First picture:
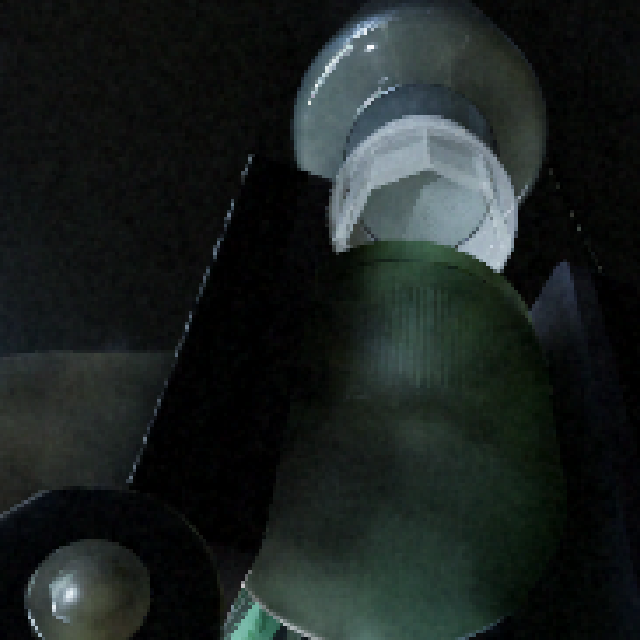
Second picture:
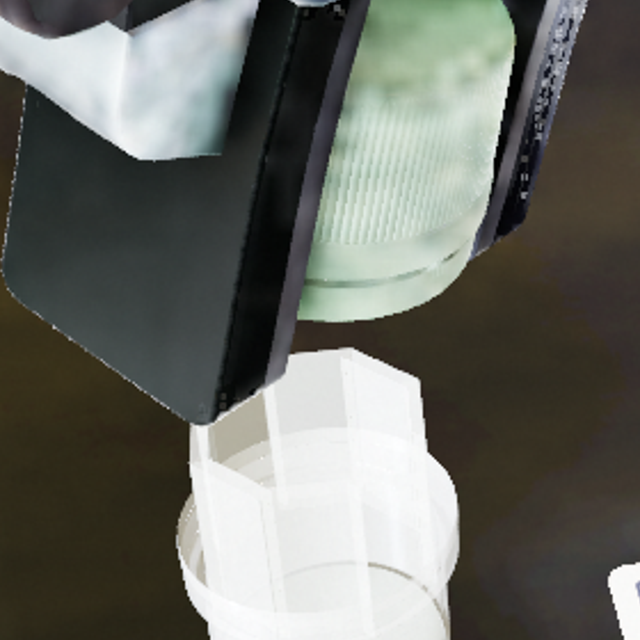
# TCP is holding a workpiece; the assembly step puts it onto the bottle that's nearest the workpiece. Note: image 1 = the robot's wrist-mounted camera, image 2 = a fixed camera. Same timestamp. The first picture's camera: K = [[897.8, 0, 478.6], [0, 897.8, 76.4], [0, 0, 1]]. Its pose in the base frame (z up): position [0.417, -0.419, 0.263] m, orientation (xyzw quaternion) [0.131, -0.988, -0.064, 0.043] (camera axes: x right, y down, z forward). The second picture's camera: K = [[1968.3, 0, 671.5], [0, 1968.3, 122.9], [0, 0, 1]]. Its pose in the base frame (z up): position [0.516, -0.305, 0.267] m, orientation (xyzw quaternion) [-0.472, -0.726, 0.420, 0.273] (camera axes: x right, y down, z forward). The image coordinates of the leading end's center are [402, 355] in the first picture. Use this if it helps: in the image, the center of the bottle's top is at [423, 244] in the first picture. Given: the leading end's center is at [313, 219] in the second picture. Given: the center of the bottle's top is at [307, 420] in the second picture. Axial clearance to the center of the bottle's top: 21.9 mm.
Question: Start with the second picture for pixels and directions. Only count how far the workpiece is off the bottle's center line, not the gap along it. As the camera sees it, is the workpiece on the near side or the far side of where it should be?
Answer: the near side
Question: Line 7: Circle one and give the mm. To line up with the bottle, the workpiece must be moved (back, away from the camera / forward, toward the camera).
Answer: Back, away from the camera, 3.2 mm
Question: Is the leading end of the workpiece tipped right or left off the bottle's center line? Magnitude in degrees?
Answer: 12 degrees left
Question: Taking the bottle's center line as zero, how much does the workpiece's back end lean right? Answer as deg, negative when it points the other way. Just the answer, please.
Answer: +12
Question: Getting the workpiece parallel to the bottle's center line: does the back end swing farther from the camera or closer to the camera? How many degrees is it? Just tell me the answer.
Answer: 5 degrees farther
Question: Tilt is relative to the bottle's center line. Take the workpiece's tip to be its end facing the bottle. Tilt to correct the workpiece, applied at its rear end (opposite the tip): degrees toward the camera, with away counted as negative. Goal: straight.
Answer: -5°
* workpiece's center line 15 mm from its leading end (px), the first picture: [397, 482]
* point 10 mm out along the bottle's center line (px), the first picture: [424, 275]
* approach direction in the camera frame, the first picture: [-0.07, -0.14, 0.99]
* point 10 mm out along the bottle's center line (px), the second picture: [296, 323]
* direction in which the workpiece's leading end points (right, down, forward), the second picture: [-0.22, 0.82, 0.53]
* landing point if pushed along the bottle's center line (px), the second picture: [337, 440]
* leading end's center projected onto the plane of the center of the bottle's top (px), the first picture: [405, 272]
